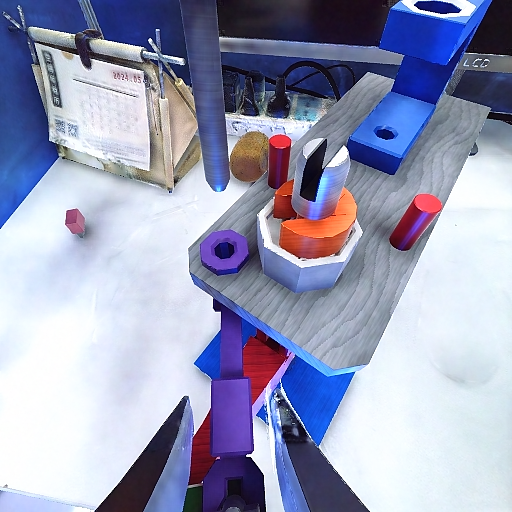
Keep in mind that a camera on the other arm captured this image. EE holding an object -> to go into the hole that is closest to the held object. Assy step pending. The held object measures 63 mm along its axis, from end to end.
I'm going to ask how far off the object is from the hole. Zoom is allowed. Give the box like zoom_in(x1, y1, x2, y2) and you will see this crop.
zoom_in(100, 20, 370, 290)
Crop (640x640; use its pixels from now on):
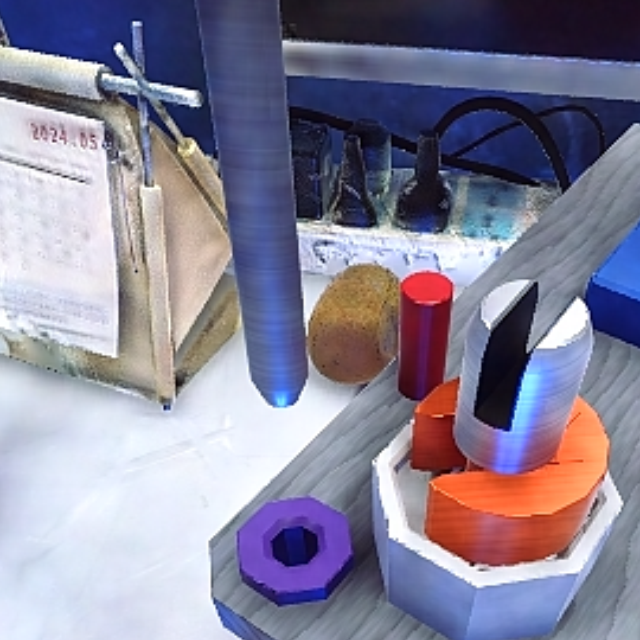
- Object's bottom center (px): [282, 401]
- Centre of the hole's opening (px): [294, 541]
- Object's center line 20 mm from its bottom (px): [262, 226]
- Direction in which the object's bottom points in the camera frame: [0.01, 0.73, 0.68]
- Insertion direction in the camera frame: [0.01, 0.55, 0.84]
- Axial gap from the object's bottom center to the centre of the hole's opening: 30.0 mm
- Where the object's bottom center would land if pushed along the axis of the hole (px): [304, 540]
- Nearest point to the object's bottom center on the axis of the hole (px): [269, 402]

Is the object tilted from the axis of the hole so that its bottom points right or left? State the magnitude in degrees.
2 deg left

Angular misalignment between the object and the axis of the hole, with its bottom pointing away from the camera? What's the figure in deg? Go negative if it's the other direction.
-14

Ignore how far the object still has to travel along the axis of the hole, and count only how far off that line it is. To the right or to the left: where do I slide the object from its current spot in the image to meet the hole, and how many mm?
To the left, 1.7 mm
